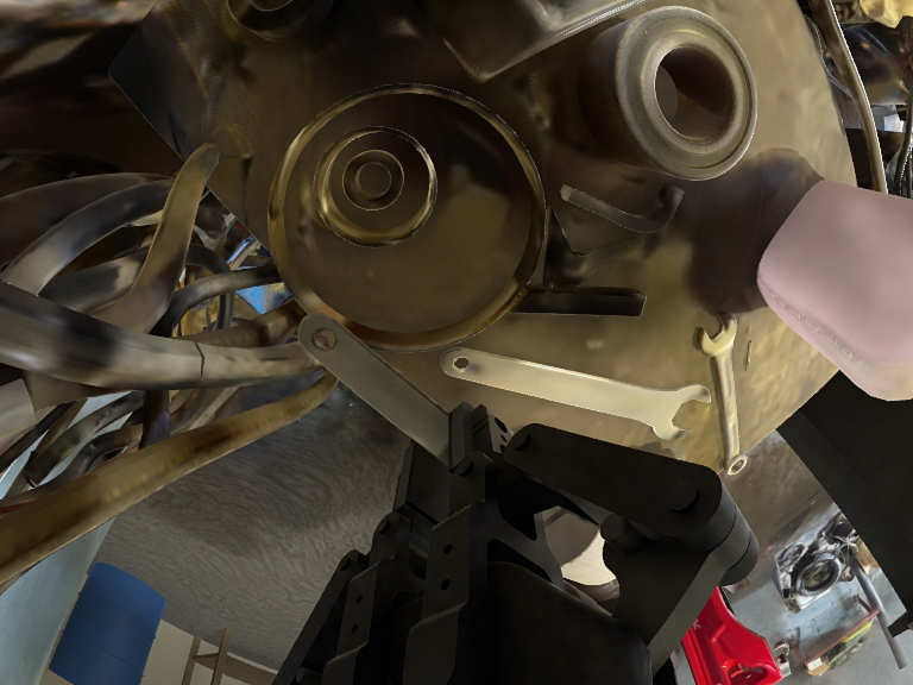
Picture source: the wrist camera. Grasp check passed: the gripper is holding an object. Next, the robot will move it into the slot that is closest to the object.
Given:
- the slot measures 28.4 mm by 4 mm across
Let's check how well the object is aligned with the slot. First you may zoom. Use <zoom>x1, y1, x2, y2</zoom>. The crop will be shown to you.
<zoom>390, 340, 660, 610</zoom>
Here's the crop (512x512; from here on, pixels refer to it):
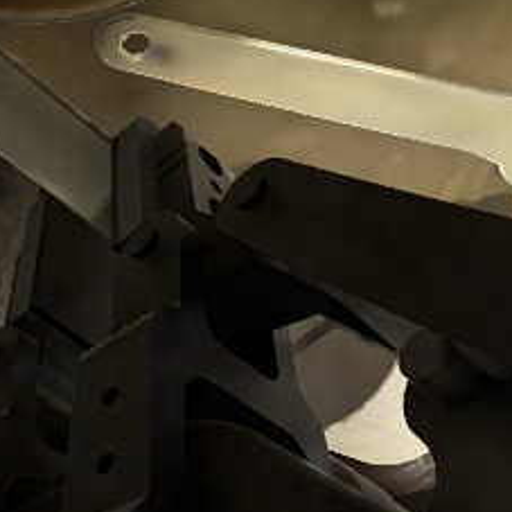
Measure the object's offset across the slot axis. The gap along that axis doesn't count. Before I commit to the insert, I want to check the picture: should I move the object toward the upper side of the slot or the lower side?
Move it toward the upper side in the picture.
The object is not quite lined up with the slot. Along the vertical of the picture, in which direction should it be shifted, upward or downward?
Upward
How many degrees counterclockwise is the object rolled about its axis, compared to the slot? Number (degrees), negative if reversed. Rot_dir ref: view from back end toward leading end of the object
9
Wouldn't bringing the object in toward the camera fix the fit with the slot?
No
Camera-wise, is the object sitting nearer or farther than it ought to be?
nearer
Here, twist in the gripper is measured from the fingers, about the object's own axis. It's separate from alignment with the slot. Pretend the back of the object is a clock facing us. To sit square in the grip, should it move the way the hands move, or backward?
It should move the way the hands move, 7°.
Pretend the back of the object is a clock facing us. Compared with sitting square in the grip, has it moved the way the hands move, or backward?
It has moved backward, 7°.
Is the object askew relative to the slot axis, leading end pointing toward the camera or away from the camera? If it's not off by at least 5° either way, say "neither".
neither
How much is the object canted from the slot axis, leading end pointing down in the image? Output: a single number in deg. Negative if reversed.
5
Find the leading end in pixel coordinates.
(308, 335)
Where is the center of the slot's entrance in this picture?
(318, 331)
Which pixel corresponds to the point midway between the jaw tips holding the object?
(121, 208)
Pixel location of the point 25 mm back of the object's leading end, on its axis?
(245, 290)
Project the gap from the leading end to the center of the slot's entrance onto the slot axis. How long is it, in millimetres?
7 mm
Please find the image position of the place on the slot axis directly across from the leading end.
(302, 323)
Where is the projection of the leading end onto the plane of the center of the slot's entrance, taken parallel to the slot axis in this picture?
(324, 344)
